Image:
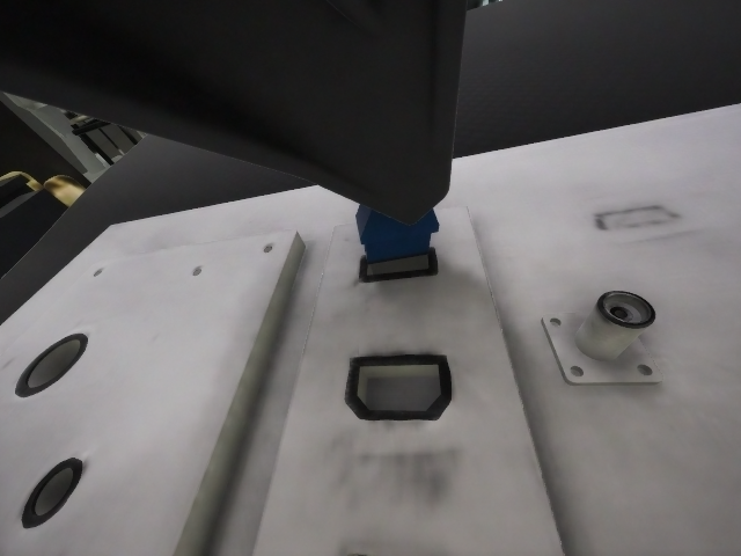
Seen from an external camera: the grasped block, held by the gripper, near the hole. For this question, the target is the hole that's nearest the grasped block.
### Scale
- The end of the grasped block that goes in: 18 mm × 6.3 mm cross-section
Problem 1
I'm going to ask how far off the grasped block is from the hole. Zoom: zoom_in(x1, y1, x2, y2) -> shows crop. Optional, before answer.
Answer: zoom_in(340, 170, 480, 310)
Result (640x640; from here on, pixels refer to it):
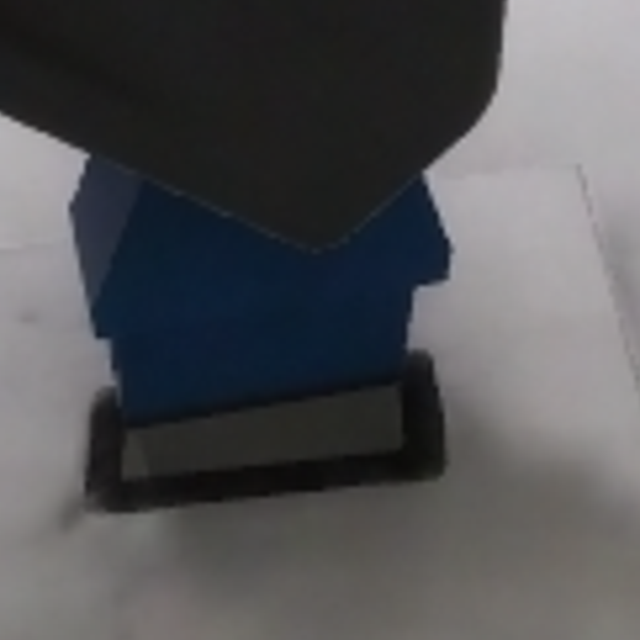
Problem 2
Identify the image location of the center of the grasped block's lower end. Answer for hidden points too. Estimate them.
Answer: (252, 371)
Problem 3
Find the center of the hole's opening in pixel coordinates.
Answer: (257, 425)
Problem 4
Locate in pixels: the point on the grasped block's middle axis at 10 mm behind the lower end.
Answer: (254, 257)
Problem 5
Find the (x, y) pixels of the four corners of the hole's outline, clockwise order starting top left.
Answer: (124, 404), (396, 371), (404, 450), (116, 480)
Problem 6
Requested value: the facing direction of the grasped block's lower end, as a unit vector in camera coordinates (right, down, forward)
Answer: [0.06, 0.59, 0.80]
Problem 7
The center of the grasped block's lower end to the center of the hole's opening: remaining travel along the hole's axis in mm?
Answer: 5 mm
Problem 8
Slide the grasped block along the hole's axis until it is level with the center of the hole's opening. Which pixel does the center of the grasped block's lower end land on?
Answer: (263, 419)
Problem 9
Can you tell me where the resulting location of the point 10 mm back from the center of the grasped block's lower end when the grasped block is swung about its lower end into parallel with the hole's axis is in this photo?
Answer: (224, 252)
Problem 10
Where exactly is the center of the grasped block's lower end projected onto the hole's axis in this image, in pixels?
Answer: (245, 378)
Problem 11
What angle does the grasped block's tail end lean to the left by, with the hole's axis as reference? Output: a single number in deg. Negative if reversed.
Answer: -9.4
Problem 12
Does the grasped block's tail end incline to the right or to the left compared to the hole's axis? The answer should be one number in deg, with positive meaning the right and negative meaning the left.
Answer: +9.4
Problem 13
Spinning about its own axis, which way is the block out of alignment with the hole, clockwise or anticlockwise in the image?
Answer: It's out anticlockwise.
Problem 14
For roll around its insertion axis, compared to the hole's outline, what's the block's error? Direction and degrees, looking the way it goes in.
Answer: Counterclockwise 13.1°
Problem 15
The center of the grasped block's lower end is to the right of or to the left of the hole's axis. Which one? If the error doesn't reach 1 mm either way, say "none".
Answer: none
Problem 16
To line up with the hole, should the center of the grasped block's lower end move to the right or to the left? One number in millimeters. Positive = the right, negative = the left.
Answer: -1
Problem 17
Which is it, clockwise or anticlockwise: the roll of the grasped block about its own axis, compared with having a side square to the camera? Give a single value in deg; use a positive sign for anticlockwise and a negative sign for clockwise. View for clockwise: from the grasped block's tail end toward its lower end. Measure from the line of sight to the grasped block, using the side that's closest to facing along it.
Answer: +13.6
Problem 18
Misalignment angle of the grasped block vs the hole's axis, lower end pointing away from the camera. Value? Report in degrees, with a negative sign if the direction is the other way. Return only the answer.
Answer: +5.7
